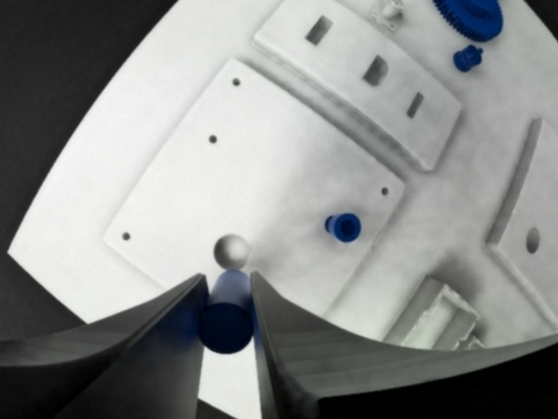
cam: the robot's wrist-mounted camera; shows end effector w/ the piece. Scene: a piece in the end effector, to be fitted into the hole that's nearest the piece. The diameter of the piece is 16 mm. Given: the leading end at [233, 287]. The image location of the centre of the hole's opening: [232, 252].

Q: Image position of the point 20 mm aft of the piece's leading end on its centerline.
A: [230, 300]
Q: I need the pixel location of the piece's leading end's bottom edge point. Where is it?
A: [233, 305]
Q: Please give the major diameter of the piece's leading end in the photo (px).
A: 38
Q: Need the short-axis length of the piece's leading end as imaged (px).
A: 36
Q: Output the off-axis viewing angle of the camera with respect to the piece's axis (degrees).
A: 14
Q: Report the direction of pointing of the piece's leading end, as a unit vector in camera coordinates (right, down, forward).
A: [0.03, 0.03, 1.00]
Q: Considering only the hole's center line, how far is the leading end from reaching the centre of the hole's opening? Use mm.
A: Unclear from nearly end-on: about 8 to 24 mm. A look from the side would help.
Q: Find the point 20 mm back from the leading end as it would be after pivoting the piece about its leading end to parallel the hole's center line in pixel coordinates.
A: [234, 302]
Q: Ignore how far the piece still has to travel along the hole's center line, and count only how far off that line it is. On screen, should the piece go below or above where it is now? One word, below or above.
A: above
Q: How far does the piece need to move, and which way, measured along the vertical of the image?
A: 13.0 mm toward the top
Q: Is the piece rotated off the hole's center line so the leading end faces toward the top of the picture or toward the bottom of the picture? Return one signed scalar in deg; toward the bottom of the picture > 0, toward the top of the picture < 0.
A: +1
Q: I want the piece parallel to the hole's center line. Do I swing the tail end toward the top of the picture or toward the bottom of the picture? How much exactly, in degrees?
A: 1° down
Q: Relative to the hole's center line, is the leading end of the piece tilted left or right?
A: Right
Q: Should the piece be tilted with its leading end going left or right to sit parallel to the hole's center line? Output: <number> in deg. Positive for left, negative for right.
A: +3
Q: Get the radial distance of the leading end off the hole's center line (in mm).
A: 13.0
